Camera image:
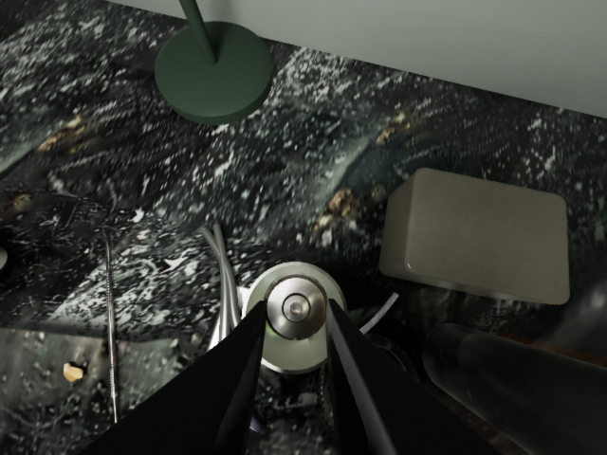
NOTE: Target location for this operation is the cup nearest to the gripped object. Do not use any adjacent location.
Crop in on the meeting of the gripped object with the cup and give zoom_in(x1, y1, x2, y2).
zoom_in(170, 160, 430, 420)
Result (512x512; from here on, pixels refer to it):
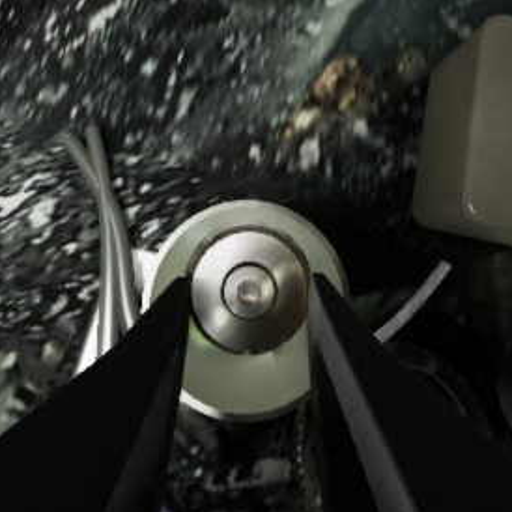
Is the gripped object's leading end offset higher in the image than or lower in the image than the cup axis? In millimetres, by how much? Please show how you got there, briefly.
Leading end at (249, 286), cup at (247, 305)
Gap along the axis ≈ 16.1 mm
Pushed straight in, it lands at (249, 280)
Its miss has a component of 25.7 px toward the top of the picture
Scale that way ≈ 3.65 px/mm
Offset = 25.7 / 3.65 = 7.0 mm
Answer: higher, 7.0 mm
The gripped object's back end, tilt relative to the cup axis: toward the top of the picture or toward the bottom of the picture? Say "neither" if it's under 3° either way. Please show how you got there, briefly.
Leading end at (249, 286)
10 mm back along its center line: (249, 295)
If it were straight, that would be at (249, 290)
The difference has a component of 4.4 px toward the bottom of the picture
At about 4.5 px/mm, that's 4.4 / 4.5 = 1.0 mm
Its back end leans asin(1.0 / 10) = 6° that way, so its leading end points toward the top of the picture
Answer: down
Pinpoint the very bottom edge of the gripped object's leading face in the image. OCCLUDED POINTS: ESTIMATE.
(249, 349)
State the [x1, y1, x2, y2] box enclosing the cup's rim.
[148, 206, 343, 413]
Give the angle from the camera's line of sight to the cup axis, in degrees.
8°
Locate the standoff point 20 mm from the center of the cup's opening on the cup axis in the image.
(246, 317)
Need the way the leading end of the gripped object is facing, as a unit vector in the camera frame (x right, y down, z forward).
[-0.02, 0.12, 0.99]
